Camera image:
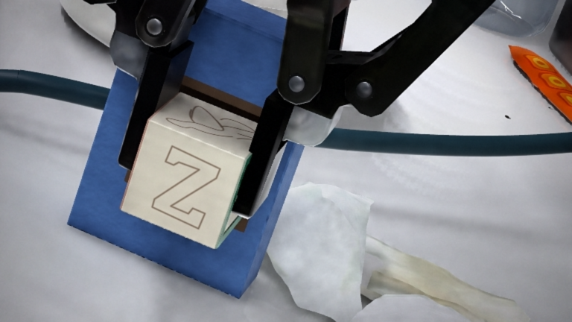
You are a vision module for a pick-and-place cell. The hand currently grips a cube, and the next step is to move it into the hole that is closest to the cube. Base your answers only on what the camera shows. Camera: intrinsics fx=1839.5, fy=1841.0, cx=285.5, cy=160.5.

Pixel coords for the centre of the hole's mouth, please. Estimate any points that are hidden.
[203, 150]
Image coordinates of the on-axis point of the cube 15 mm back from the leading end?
[196, 169]
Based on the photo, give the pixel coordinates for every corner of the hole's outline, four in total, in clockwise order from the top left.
[168, 78], [273, 122], [237, 220], [135, 176]
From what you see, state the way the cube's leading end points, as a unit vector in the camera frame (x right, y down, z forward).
[0.24, -0.30, 0.92]
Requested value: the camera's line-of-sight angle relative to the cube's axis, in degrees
24
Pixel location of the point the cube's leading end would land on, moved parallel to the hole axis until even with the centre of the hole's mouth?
[240, 126]
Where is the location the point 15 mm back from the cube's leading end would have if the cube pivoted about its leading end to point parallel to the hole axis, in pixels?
[196, 168]
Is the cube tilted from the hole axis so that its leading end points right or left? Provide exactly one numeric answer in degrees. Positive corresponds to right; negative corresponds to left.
0
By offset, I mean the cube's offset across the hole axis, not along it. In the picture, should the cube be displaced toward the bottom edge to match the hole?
Yes
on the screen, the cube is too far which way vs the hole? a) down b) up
b
